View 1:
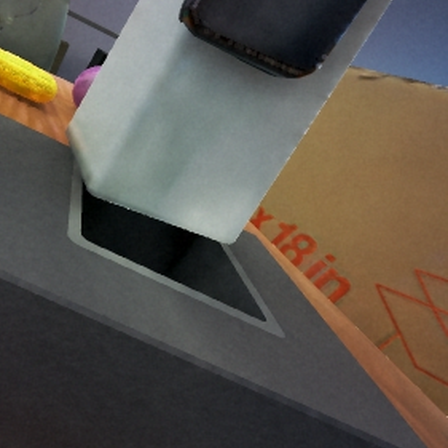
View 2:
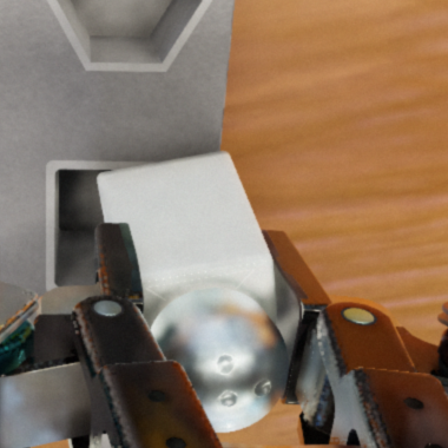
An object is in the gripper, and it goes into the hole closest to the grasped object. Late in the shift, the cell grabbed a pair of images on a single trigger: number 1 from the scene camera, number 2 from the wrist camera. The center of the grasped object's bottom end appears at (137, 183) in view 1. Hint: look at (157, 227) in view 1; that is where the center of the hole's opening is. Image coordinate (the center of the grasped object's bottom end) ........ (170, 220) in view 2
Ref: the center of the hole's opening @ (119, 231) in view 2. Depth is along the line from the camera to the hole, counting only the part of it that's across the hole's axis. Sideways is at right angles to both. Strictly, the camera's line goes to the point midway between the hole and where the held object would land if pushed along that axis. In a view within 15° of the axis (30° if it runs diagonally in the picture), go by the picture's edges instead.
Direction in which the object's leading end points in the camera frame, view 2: [-0.01, -0.39, 0.92]
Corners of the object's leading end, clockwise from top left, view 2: (95, 172), (228, 148), (241, 267), (117, 288)
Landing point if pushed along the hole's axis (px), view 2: (169, 217)
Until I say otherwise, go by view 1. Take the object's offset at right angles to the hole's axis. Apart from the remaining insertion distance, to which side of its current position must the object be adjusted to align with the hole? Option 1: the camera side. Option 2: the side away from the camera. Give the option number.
1
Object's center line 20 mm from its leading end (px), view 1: (183, 107)
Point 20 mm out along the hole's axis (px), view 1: (215, 145)
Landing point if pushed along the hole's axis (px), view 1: (131, 191)
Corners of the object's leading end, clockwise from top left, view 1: (62, 133), (168, 175), (233, 249), (86, 196)
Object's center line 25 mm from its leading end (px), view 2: (183, 261)
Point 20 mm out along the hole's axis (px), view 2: (122, 264)
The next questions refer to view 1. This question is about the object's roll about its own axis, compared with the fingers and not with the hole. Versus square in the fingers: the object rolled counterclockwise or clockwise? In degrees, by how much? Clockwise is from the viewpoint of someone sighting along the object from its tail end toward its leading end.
13° counterclockwise
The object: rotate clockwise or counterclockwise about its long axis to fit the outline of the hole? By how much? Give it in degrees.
11° clockwise
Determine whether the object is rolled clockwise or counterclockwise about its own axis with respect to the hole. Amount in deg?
11° counterclockwise
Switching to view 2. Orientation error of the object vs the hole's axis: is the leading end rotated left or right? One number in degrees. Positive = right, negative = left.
-1
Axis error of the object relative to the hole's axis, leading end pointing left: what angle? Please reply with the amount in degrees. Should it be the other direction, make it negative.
1
